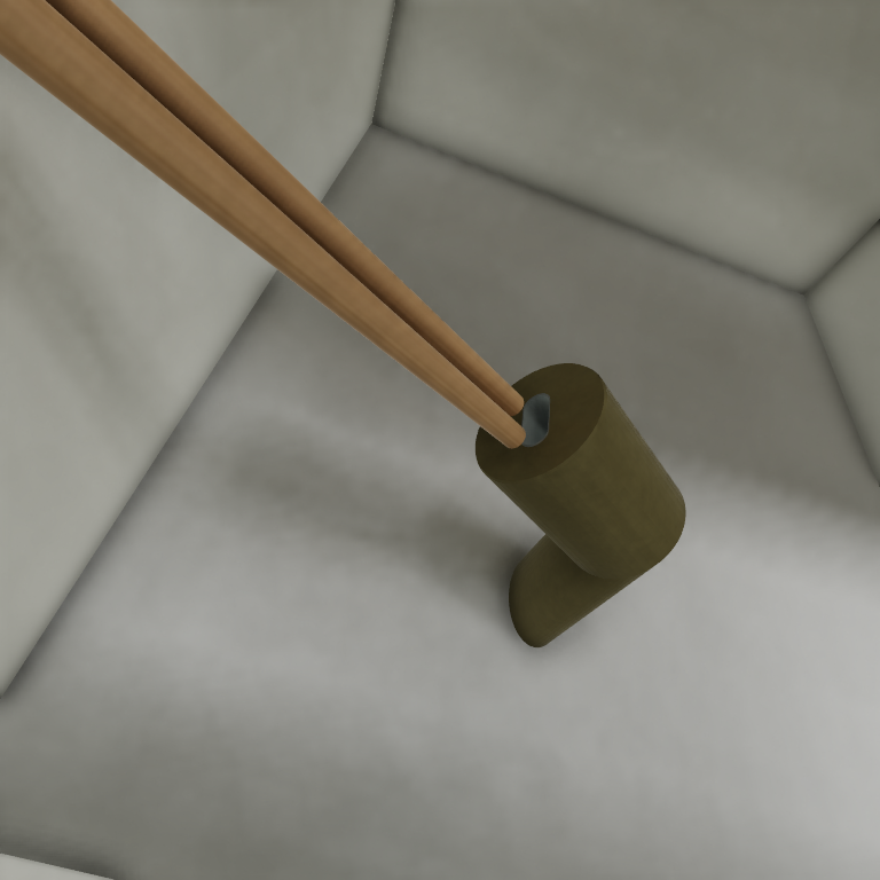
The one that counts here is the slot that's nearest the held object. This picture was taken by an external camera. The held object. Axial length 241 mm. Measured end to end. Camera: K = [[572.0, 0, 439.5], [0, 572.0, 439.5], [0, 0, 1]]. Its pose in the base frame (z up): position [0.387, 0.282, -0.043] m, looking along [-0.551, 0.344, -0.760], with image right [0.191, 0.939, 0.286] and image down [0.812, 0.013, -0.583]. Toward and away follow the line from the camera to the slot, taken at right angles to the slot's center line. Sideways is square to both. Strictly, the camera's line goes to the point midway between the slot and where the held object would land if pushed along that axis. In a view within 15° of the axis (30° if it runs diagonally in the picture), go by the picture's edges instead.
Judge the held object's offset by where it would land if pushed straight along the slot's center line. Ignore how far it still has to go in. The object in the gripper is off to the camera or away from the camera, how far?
To the camera, 4.0 mm.

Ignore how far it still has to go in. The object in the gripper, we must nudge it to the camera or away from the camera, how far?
Away from the camera, 4.0 mm.

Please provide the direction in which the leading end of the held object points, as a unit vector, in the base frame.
[0.08, 0.80, -0.59]

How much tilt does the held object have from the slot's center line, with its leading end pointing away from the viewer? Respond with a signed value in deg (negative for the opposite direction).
+11

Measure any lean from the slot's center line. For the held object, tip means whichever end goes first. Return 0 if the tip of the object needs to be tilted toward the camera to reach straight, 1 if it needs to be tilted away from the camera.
0

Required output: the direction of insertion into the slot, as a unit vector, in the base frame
[0.28, 0.76, -0.58]

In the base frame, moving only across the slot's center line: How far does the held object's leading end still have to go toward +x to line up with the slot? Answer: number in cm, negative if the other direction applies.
-0.46

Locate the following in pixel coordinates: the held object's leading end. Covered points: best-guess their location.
(516, 423)

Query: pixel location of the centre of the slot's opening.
(535, 419)

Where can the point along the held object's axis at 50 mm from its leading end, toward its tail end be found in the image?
(332, 263)

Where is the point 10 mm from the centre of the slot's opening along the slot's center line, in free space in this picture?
(509, 388)

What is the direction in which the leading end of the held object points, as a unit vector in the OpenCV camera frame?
[0.60, 0.42, 0.68]

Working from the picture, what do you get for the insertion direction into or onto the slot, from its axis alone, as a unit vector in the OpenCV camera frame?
[0.60, 0.58, 0.55]

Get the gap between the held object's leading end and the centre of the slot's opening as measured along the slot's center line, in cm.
0.54 cm

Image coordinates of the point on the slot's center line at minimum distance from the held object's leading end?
(521, 403)

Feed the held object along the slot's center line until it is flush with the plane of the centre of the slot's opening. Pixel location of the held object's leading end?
(530, 439)
